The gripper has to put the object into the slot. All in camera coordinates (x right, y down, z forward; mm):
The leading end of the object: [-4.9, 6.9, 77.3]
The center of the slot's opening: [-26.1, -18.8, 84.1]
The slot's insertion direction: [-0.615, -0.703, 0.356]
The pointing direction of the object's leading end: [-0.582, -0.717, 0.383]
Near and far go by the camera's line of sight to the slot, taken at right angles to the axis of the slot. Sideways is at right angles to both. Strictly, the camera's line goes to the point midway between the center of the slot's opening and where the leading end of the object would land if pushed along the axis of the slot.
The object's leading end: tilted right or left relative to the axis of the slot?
Right
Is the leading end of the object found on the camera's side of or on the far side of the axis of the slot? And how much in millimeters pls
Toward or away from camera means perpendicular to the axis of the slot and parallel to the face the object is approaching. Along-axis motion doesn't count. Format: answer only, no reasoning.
5.6 mm to the far side
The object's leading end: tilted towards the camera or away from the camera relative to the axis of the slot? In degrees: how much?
1 degree away
